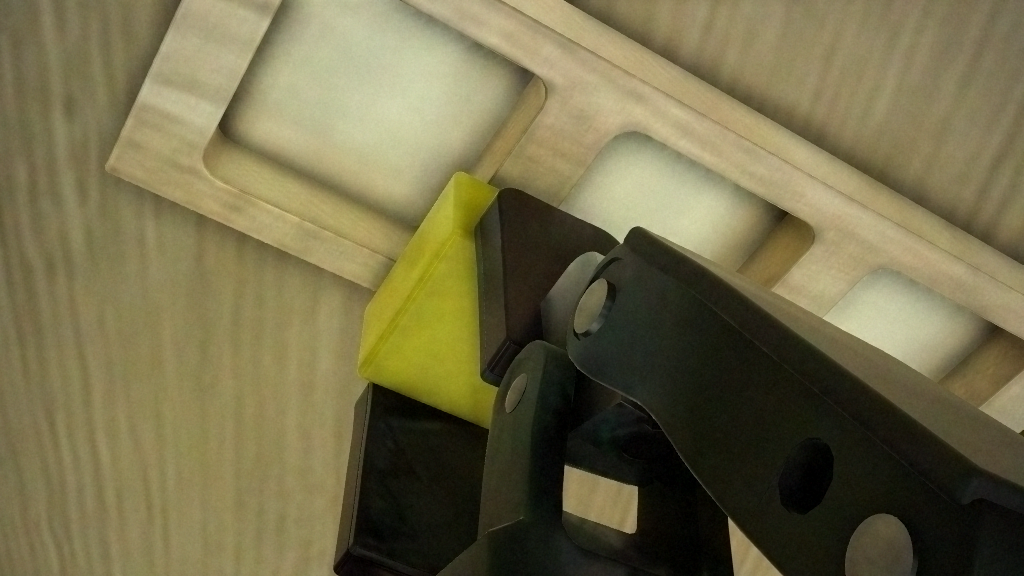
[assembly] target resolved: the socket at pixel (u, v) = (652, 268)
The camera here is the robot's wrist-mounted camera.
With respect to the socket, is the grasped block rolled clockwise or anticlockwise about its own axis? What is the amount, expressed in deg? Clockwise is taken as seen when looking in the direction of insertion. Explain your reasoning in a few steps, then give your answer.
Across its leading end, its midline runs from (407, 241) to (573, 317)
Matched to the socket, that would run from (408, 240) to (573, 318)
So it's rolled about 1° anticlockwise
=> 1 deg anticlockwise
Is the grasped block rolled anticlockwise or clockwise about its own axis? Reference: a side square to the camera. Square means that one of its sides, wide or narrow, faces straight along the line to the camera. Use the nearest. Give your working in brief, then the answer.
Across its leading end, its midline runs from (407, 241) to (573, 317)
Square to the camera, that would run from (397, 282) to (589, 278)
So it's rolled about 31° clockwise
=> Clockwise
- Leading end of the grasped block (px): (493, 280)
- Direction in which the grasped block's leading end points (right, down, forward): [-0.02, -0.61, 0.79]
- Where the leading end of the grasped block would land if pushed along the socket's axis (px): (493, 276)
